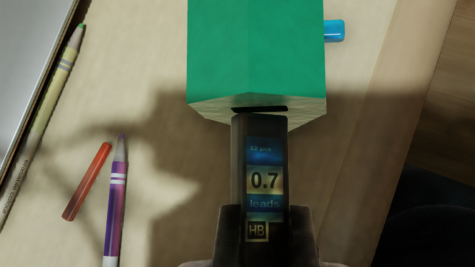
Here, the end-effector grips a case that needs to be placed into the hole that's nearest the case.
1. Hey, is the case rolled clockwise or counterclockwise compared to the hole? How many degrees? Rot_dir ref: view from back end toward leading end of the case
clockwise, 31°
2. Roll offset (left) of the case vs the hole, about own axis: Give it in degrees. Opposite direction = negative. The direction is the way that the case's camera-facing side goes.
-31
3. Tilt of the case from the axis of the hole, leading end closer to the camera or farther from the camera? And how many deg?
farther, 1°
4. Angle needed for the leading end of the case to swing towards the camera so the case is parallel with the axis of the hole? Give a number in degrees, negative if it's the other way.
+1
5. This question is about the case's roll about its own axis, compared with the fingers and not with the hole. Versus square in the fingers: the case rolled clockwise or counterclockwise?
clockwise
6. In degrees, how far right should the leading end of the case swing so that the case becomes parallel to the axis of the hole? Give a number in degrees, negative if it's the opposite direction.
0
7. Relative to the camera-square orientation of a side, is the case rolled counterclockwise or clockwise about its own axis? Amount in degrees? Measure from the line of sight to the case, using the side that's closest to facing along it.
clockwise, 23°
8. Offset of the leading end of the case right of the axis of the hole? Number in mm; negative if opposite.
0
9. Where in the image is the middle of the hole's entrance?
(259, 109)
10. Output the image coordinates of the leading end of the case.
(259, 115)
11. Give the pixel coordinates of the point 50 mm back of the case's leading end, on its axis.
(260, 260)
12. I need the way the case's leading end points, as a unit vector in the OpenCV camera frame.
[0.00, -0.98, 0.18]
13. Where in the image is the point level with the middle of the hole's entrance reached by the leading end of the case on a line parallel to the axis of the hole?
(259, 109)
